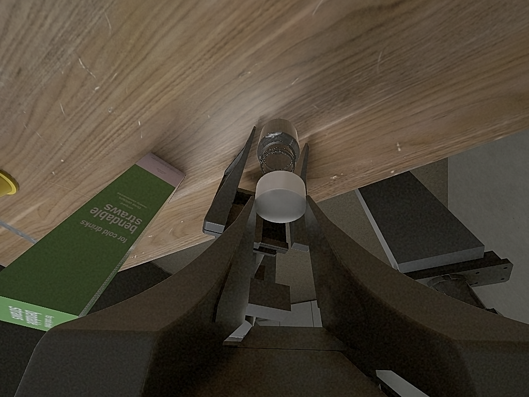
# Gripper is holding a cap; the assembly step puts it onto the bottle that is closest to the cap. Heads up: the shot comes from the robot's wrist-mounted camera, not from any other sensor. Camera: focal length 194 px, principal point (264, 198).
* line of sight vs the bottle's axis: 29°
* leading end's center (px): (280, 189)
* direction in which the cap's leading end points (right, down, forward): [0.07, -0.73, 0.68]
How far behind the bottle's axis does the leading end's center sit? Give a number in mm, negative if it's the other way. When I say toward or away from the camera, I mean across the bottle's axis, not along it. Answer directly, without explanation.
-4.3
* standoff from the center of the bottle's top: 43.3 mm
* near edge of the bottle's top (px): (277, 150)
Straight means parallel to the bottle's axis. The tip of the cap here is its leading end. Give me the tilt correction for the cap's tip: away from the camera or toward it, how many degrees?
Away from the camera, 9°
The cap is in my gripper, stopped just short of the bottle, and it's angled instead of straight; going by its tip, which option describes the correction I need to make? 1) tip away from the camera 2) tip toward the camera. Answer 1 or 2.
1
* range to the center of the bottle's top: 18.9 cm
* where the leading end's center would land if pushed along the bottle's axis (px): (280, 162)
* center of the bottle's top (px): (277, 166)
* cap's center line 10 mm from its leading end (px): (280, 199)
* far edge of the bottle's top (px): (277, 181)
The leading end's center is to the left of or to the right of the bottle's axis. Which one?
right
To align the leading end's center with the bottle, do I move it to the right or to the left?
left
